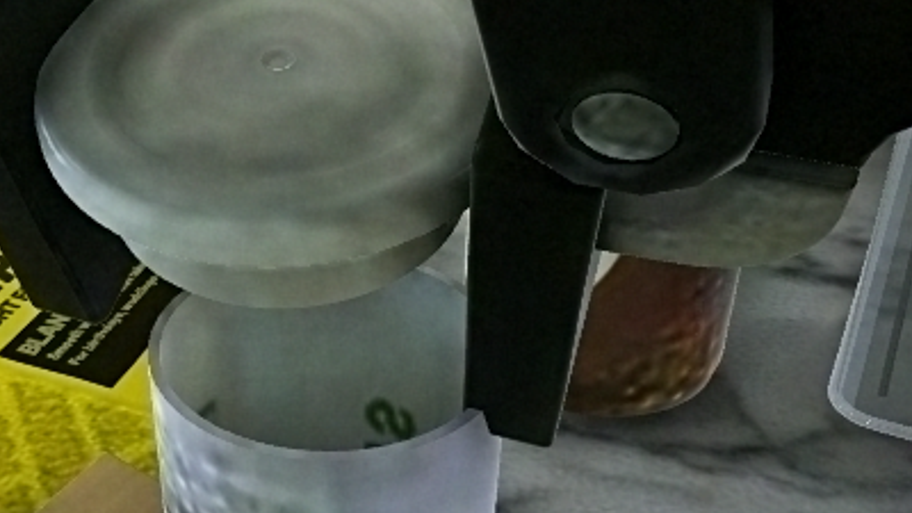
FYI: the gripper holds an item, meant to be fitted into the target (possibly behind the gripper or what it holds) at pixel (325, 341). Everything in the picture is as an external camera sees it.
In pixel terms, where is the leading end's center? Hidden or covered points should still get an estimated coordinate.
[286, 174]
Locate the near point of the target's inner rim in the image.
[329, 453]
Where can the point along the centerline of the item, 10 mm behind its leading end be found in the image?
[279, 69]
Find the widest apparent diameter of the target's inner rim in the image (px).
337
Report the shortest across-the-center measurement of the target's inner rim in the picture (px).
196
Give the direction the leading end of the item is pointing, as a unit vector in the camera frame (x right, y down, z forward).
[0.10, 0.71, 0.69]
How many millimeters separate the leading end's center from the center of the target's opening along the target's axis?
15.9 mm
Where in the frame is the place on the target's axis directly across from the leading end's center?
[324, 171]
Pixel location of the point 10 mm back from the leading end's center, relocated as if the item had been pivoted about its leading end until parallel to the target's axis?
[283, 51]
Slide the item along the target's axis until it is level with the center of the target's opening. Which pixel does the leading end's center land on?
[290, 343]
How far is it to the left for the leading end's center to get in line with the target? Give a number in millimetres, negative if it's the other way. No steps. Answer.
-2.9
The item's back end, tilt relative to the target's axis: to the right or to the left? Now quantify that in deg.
1.7 degrees left
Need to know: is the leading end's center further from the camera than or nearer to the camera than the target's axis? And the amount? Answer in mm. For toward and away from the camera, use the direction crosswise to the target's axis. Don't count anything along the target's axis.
0.3 mm nearer
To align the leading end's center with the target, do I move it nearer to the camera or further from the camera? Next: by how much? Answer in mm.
0.3 mm further
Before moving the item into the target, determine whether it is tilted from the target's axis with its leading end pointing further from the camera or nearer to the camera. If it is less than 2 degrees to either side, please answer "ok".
further
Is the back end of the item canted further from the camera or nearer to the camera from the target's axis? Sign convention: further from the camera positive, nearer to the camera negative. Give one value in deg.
-14.6
